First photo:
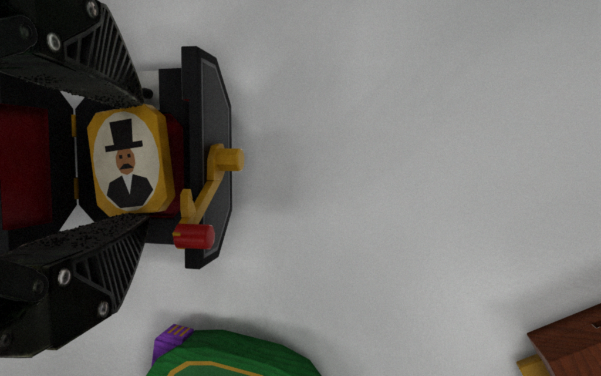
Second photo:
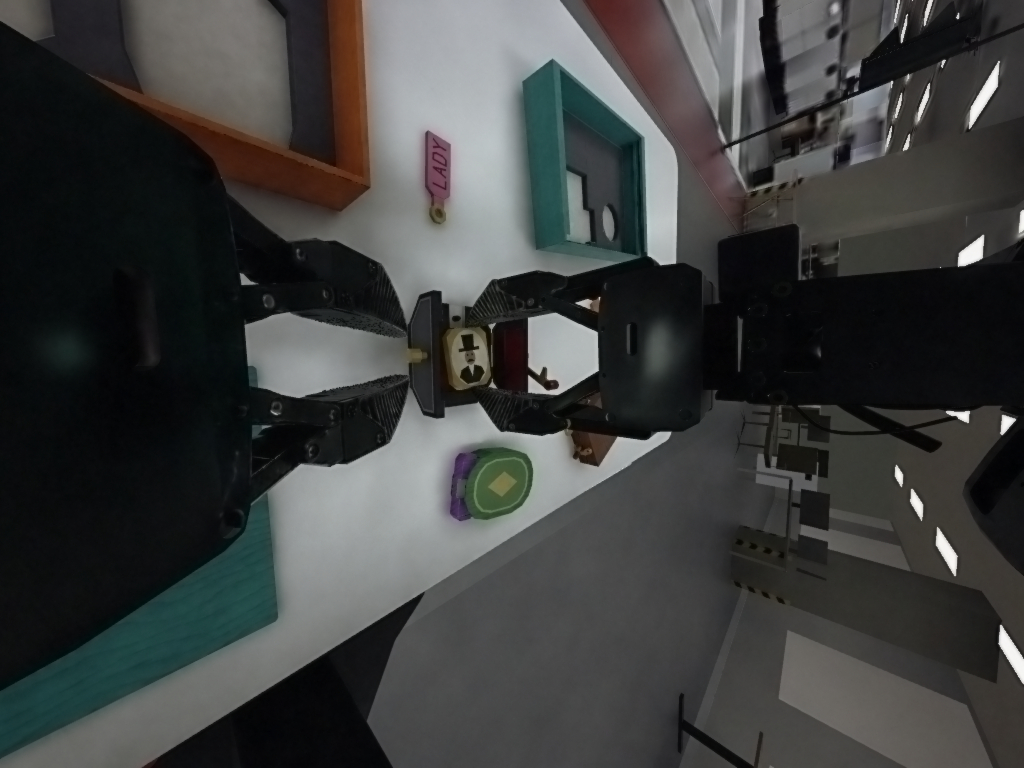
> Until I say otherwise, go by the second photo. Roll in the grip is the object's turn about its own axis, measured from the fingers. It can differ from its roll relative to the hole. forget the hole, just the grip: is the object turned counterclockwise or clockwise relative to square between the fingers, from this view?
counterclockwise
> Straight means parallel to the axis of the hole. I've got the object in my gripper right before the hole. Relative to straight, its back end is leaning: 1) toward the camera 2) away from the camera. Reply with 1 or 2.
1
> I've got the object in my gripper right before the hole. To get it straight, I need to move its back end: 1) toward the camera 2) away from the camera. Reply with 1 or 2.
2
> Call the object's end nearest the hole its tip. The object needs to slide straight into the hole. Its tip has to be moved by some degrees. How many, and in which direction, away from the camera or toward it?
4 degrees, toward the camera.
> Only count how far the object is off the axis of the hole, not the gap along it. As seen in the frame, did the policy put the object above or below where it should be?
Above
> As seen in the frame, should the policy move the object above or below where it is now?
Below
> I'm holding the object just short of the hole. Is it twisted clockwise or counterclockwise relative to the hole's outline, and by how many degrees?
Counterclockwise, 8 degrees.
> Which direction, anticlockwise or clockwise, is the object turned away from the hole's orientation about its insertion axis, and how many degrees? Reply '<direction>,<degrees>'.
anticlockwise,8
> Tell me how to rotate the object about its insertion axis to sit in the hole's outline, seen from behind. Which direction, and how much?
Clockwise, 8 degrees
